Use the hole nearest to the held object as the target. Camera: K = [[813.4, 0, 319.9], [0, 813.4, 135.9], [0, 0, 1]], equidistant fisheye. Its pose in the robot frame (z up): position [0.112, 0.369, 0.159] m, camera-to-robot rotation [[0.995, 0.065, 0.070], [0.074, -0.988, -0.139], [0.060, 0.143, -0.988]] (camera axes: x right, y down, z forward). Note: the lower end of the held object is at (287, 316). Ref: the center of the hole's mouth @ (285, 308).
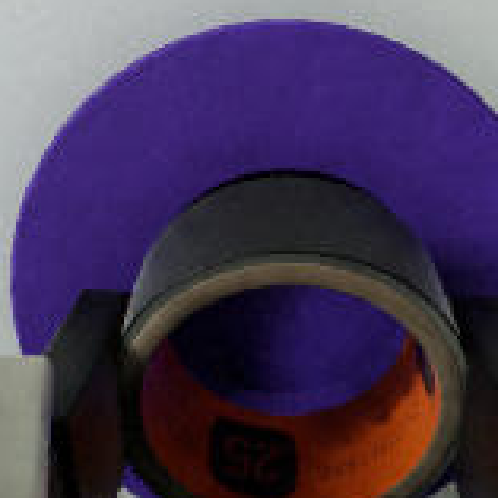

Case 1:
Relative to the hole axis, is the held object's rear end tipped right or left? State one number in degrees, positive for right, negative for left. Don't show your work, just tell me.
-2

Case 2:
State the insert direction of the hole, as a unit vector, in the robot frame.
[0.00, 0.00, -1.00]

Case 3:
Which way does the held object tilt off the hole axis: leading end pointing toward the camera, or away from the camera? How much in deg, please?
toward, 8°

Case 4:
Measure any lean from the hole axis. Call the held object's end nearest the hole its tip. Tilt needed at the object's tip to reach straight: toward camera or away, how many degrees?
Away, 8°

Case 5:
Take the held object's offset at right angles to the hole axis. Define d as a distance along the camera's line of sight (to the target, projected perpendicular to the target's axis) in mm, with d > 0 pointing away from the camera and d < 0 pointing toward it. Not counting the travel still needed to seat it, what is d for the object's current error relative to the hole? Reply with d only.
-2.4

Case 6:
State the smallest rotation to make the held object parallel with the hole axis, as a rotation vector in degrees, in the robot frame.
[-9, 1, 0]

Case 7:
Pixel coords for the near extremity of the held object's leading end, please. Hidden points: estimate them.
(278, 171)

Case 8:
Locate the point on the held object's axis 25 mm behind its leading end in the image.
(287, 412)

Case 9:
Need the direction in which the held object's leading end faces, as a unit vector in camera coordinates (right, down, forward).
[-0.04, -0.29, 0.96]

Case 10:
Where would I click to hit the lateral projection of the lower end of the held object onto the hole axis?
(286, 330)

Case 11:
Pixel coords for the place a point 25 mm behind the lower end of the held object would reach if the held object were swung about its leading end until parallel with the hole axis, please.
(291, 387)

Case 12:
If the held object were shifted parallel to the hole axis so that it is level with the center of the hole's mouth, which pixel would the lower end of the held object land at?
(286, 294)
